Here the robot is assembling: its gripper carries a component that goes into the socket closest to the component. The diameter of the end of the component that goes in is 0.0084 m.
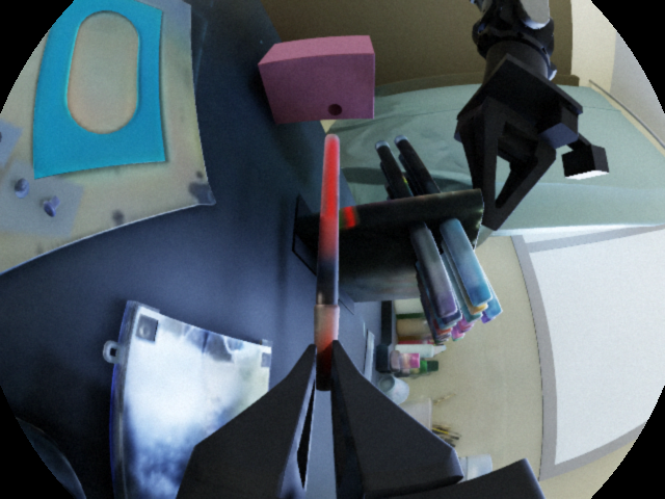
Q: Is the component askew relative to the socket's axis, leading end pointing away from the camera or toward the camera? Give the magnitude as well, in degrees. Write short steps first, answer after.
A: Leading end at x=332, y=136
50 mm back along its center line: x=329, y=220
If it were straight, that would be at x=326, y=208
The difference has a component of 15.2 px away from the camera
At about 1.24 px/mm, that's 15.2 / 1.24 = 12.3 mm
Its rear end leans asin(12.3 / 50) = 14° that way, so its leading end points toward the camera
Answer: toward, 14°
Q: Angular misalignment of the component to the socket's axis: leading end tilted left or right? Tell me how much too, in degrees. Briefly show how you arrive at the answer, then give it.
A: Leading end at x=332, y=136
50 mm back along its center line: x=329, y=220
If it were straight, that would be at x=326, y=208
The difference has a component of 4.0 px right
At about 2.21 px/mm, that's 4.0 / 2.21 = 1.8 mm
Its rear end leans asin(1.8 / 50) = 2° that way, so its leading end points left
Answer: left, 2°
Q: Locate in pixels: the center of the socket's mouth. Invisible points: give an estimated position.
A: x=335, y=109
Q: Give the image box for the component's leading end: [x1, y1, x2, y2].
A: [325, 132, 338, 140]
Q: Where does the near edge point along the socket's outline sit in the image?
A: x=335, y=103
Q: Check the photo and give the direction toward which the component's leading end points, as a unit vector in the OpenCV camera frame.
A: [0.03, -0.98, 0.21]
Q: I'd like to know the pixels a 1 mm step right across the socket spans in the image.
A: 1.5
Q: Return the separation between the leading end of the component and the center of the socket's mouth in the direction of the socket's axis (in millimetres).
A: 32.5 mm
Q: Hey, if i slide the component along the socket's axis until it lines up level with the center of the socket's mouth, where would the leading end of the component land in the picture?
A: x=334, y=107
